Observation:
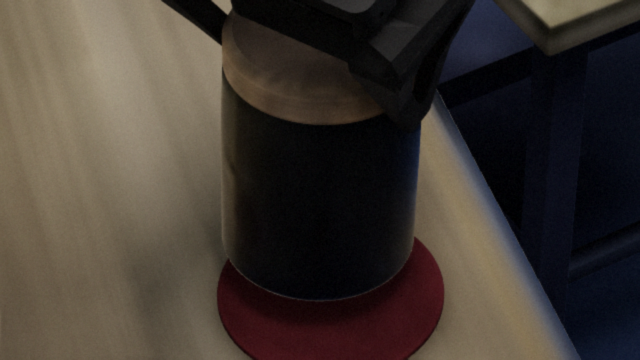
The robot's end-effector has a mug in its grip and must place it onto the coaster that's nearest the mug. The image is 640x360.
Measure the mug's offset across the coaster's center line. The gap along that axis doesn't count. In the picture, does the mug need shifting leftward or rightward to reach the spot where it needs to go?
It needs shifting rightward.

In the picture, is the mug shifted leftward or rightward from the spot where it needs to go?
It's shifted leftward.

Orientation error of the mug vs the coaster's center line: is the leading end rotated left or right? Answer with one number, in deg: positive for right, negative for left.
-3

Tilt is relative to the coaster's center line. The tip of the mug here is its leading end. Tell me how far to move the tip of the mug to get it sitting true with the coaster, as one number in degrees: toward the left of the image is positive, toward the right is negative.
-3°

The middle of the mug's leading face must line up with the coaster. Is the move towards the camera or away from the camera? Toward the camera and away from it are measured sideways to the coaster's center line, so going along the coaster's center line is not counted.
towards

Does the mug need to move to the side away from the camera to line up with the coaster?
No

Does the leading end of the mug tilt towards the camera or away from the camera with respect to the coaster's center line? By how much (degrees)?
4° towards

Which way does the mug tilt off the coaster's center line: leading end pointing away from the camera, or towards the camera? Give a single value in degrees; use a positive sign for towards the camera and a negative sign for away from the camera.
4
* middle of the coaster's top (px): [329, 290]
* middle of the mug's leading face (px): [317, 235]
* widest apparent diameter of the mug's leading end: 191 px
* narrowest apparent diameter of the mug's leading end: 130 px
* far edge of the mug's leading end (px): [315, 172]
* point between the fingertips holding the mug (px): [330, 82]
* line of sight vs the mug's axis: 48°
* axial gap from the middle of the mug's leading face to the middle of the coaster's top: 15.9 mm
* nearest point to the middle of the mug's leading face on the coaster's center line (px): [328, 263]
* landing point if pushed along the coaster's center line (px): [318, 261]
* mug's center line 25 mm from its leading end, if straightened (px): [316, 191]
